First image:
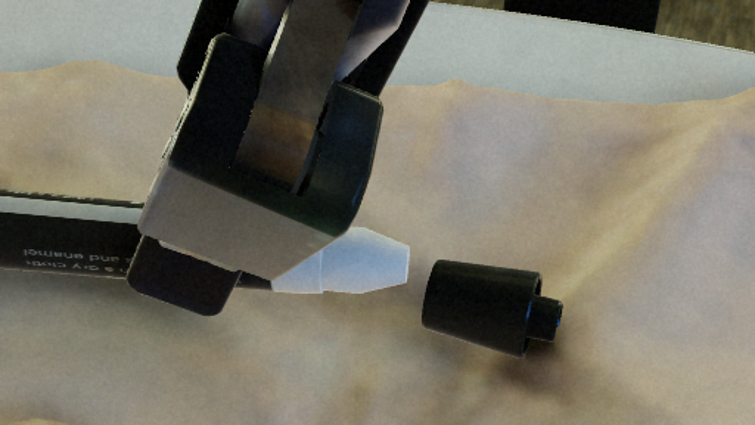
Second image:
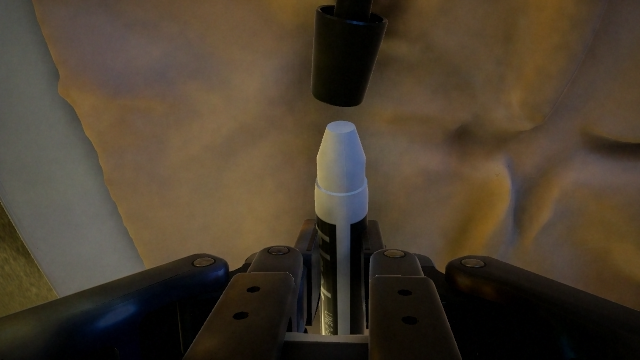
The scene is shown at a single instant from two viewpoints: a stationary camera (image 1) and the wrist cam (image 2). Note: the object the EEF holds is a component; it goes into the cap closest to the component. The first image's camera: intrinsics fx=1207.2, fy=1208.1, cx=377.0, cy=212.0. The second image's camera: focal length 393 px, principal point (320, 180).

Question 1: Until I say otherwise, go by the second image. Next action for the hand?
Tilt the component's back end 10.5 degrees left, pivoting on its leading end. Move the component 2.7 mm left and 9.8 mm away from the camera. Then guide it straight in.
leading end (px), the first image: (407, 264)
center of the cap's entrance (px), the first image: (431, 293)
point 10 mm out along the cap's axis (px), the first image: (388, 284)
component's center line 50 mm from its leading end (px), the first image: (182, 244)
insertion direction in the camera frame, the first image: [0.95, 0.20, -0.23]
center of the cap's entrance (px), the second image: (337, 95)
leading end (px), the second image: (340, 126)
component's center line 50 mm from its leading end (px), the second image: (341, 257)
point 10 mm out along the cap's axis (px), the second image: (331, 126)
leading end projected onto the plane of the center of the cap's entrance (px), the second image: (343, 110)
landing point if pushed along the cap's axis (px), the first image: (429, 269)
